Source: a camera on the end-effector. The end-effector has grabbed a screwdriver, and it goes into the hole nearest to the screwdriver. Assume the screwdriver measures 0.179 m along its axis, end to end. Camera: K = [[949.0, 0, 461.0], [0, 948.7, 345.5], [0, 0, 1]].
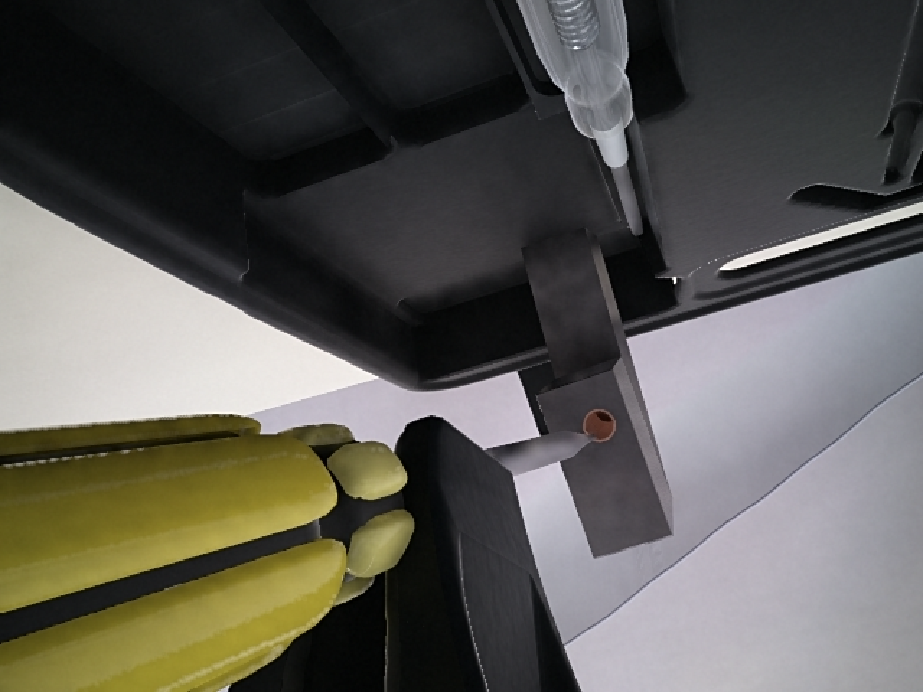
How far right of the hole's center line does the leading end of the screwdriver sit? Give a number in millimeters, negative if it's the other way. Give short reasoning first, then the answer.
Leading end at [583, 439], hole at [599, 425]
Gap along the axis ≈ 6.1 mm
Pushed straight in, it lands at [586, 434]
Its miss has a component of 12.7 px left
Scale that way ≈ 5.08 px/mm
Offset = 12.7 / 5.08 = 2.5 mm
Final answer: -2.5

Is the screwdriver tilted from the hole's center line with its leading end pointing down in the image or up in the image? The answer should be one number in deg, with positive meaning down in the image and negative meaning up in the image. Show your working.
Leading end at [583, 439]
50 mm back along its center line: [489, 466]
If it were straight, that would be at [553, 494]
The difference has a component of 23.9 px up in the image
At about 6.96 px/mm, that's 23.9 / 6.96 = 3.4 mm
Its rear end leans asin(3.4 / 50) = 4° that way, so its leading end points down in the image
Final answer: 4

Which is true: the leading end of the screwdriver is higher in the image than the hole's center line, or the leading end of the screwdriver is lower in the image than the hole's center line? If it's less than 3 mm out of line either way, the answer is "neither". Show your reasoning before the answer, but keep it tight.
Leading end at [583, 439], hole at [599, 425]
Gap along the axis ≈ 6.1 mm
Pushed straight in, it lands at [586, 434]
Its miss has a component of 9.6 px down in the image
Scale that way ≈ 5.01 px/mm
Offset = 9.6 / 5.01 = 1.9 mm
Final answer: neither
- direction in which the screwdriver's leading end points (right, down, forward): [0.39, 0.01, 0.92]
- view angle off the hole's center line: 9°
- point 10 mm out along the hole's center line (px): [595, 433]
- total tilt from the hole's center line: 11°
